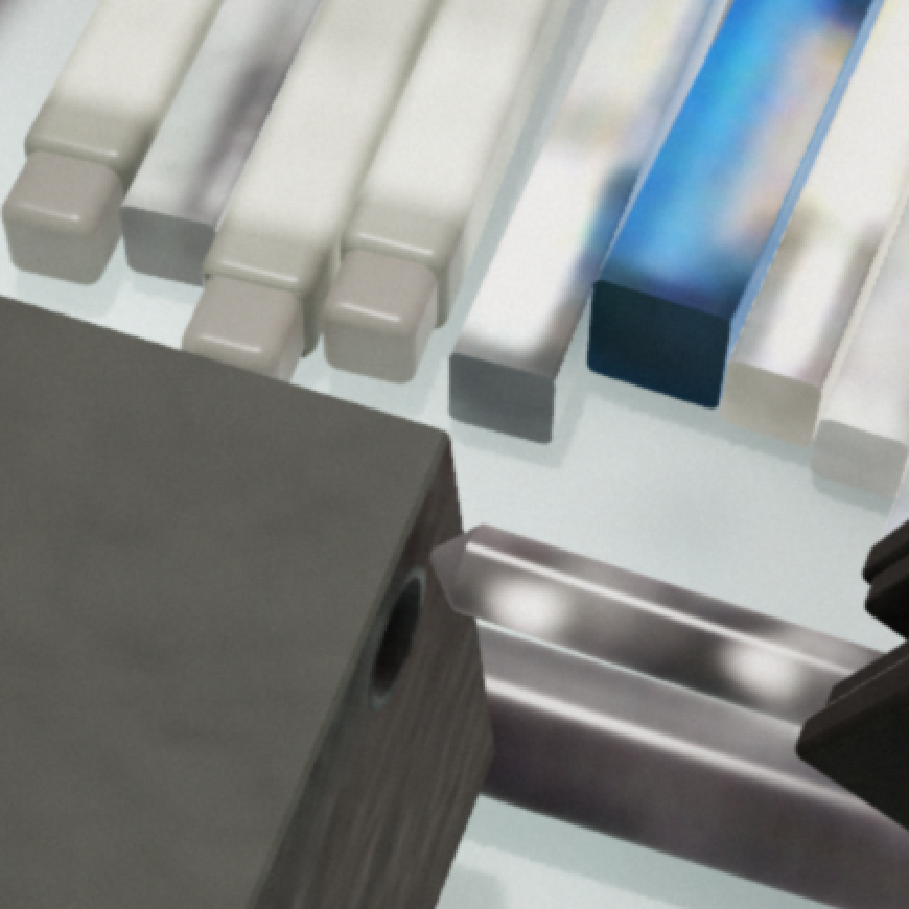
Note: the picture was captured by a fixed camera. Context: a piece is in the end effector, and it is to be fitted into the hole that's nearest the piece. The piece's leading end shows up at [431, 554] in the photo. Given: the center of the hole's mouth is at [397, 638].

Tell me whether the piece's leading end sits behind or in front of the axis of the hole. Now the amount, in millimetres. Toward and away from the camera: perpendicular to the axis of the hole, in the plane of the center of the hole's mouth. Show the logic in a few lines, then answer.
Leading end at [431, 554], hole at [397, 638]
Gap along the axis ≈ 1.9 mm
Pushed straight in, it lands at [411, 548]
Its miss has a component of 14.2 px toward the viewer
Scale that way ≈ 2.47 px/mm
Offset = 14.2 / 2.47 = 5.7 mm
So: 5.7 mm in front

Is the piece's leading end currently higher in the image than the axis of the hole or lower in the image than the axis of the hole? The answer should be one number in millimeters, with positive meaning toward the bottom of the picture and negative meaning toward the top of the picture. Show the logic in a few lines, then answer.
Leading end at [431, 554], hole at [397, 638]
Gap along the axis ≈ 1.9 mm
Pushed straight in, it lands at [411, 548]
Its miss has a component of 90.1 px toward the top of the picture
Scale that way ≈ 11.51 px/mm
Offset = 90.1 / 11.51 = 7.8 mm
So: -7.8

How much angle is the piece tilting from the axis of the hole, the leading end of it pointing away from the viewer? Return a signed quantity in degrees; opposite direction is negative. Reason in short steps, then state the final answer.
If it were straight, the piece would be seen about 78° from end-on
It's seen about 77° from end-on
Its back end leans 78 - 77 = 1° toward the viewer, so its leading end points away from the viewer
So: 1

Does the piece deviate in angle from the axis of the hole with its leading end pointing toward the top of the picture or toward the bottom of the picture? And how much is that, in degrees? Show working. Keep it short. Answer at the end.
Leading end at [431, 554]
30 mm back along its center line: [762, 663]
If it were straight, that would be at [765, 656]
The difference has a component of 7.2 px toward the bottom of the picture
At about 11.74 px/mm, that's 7.2 / 11.74 = 0.6 mm
Its back end leans asin(0.6 / 30) = 1° that way, so its leading end points toward the top of the picture
So: 1 deg up
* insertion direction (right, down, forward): [-0.96, -0.29, 0.04]
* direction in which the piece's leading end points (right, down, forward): [-0.95, -0.31, 0.06]
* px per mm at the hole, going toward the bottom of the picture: 11.4
